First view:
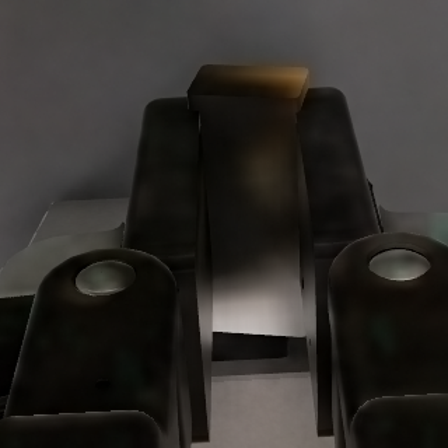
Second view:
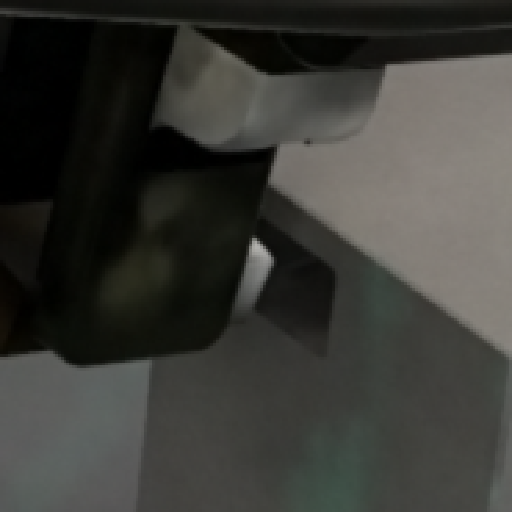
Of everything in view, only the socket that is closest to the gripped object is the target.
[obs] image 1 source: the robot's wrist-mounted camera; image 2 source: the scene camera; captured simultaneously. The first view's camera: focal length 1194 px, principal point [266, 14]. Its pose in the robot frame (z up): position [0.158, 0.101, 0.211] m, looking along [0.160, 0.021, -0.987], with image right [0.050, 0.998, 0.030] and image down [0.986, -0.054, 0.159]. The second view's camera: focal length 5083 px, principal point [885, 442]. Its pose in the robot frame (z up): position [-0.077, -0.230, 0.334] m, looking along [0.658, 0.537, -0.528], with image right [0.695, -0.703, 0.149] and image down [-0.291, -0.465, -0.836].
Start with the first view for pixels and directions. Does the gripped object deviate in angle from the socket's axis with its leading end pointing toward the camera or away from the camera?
away

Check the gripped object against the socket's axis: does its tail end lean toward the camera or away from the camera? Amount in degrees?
toward, 11.1 degrees

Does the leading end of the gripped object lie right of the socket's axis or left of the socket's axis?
right

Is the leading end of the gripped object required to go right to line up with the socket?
no

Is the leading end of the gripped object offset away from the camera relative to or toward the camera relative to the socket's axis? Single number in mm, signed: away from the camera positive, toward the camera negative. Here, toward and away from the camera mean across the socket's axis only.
-2.7

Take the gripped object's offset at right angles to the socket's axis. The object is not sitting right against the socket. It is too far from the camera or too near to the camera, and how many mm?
Too near to the camera, by 2.7 mm.

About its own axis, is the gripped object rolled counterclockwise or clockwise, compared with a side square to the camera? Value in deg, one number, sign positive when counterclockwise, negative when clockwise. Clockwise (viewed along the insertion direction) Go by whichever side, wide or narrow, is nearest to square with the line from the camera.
-11.3

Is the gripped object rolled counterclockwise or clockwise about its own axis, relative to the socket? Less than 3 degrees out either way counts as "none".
clockwise

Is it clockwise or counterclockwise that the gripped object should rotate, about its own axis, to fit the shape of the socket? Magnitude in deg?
counterclockwise, 10.4 degrees
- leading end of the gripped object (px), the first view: [260, 313]
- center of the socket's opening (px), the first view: [229, 341]
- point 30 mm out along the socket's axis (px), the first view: [216, 113]
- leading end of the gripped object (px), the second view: [222, 253]
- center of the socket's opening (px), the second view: [282, 281]
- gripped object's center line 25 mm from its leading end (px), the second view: [29, 277]
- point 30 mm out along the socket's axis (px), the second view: [45, 364]
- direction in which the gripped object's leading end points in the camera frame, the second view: [0.66, -0.12, 0.74]
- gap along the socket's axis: 4.7 mm
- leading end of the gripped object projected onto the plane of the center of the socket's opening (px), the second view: [258, 240]
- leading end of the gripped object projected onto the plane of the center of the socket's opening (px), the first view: [262, 348]
